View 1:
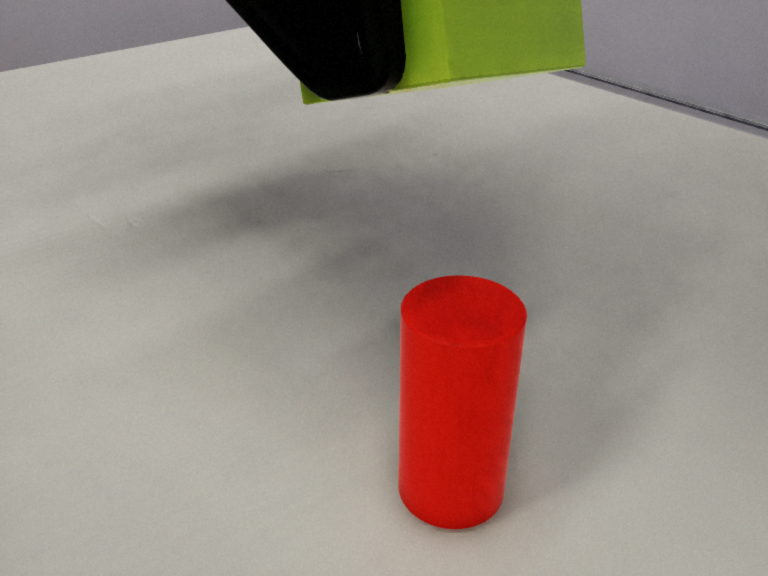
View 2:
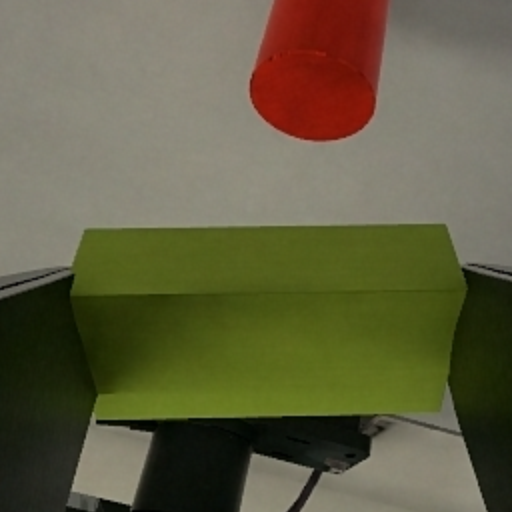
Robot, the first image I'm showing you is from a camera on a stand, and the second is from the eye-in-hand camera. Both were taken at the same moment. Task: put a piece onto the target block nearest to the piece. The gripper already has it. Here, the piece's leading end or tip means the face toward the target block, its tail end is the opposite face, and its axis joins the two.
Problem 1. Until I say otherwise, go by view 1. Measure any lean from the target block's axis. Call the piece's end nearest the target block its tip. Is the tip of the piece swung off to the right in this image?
Yes.
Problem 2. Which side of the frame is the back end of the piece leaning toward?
Left
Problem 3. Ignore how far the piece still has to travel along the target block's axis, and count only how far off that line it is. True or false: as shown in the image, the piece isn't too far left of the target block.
False
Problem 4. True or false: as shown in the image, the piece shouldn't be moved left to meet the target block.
True
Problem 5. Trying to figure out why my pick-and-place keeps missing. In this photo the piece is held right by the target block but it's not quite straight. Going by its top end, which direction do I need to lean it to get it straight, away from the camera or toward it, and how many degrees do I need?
Toward the camera, 18°
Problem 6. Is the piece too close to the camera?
No.
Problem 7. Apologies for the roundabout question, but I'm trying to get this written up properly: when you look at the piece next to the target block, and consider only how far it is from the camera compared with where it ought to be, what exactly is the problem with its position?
It's too far from the camera
